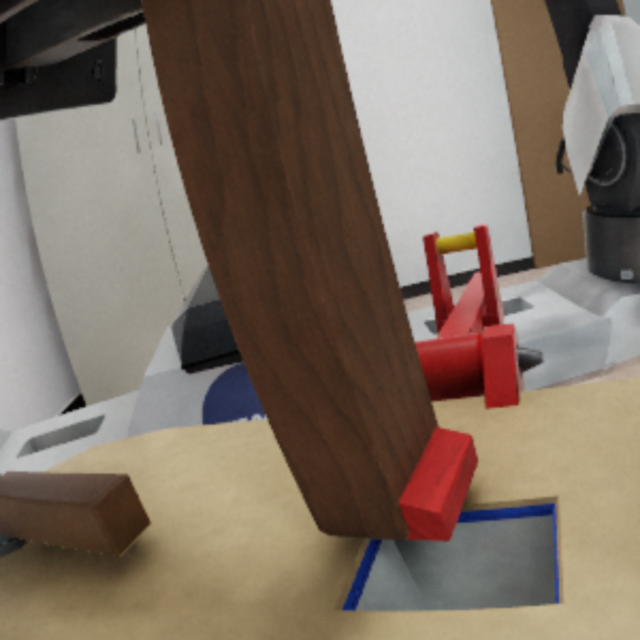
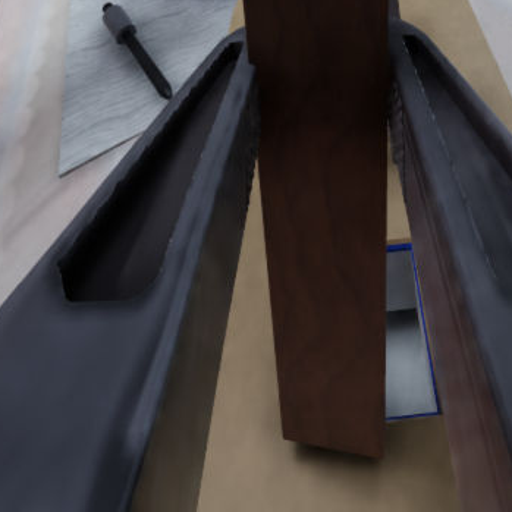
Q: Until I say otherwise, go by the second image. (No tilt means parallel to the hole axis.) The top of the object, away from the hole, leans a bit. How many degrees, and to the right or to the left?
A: 5° to the right
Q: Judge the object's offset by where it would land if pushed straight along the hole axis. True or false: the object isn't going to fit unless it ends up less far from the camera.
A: False
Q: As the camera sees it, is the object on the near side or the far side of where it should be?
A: the near side
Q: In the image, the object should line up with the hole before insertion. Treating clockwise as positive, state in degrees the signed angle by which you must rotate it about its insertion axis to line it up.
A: -8°
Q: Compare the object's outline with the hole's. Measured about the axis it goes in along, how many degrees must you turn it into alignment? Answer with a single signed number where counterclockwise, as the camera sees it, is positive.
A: +8 degrees
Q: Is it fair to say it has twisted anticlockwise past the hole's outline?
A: No
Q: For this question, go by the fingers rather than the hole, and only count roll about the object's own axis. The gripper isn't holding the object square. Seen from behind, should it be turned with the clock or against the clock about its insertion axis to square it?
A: It should be turned against the clock.
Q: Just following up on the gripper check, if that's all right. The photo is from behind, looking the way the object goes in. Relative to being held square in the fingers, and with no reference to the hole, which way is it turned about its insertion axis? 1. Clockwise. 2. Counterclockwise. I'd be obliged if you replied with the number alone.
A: 1
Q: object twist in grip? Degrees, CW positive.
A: +8°
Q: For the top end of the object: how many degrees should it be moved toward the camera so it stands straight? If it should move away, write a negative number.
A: -2°
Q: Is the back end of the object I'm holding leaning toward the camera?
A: Yes.
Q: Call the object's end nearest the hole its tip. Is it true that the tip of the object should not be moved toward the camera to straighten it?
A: No
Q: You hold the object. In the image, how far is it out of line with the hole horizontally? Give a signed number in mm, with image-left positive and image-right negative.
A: +12.2 mm
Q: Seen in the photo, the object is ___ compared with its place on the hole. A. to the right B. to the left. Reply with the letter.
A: B
